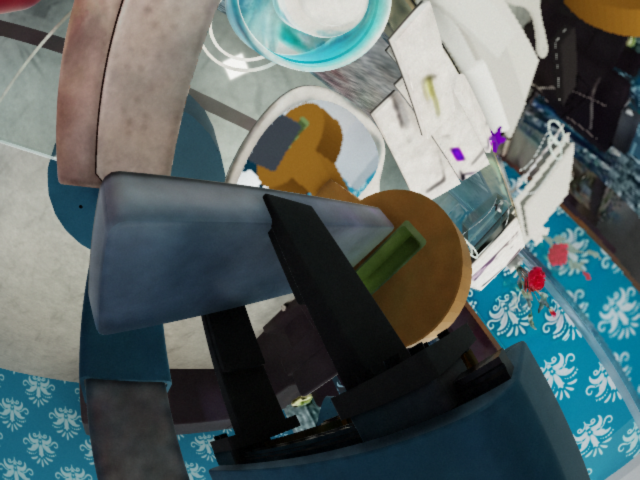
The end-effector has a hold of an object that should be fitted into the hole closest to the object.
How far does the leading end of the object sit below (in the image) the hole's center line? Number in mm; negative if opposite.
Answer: -8.2
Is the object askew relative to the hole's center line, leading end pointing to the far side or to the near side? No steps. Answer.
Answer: Far side
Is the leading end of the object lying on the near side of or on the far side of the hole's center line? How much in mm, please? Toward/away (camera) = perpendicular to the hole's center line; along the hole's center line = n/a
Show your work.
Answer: Leading end at (358, 245), hole at (380, 266)
Gap along the axis ≈ 7.6 mm
Pushed straight in, it lands at (364, 248)
Its miss has a component of 21.8 px to the far side
Scale that way ≈ 1.1 px/mm
Offset = 21.8 / 1.1 = 19.8 mm
Answer: 19.8 mm to the far side
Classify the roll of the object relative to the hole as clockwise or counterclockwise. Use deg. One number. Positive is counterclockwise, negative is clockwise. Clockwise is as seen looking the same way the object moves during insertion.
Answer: -5
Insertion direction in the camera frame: [0.66, 0.26, 0.71]
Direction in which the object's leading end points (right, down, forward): [0.58, -0.03, 0.82]
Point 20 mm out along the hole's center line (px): (365, 261)
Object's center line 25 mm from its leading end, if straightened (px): (338, 236)
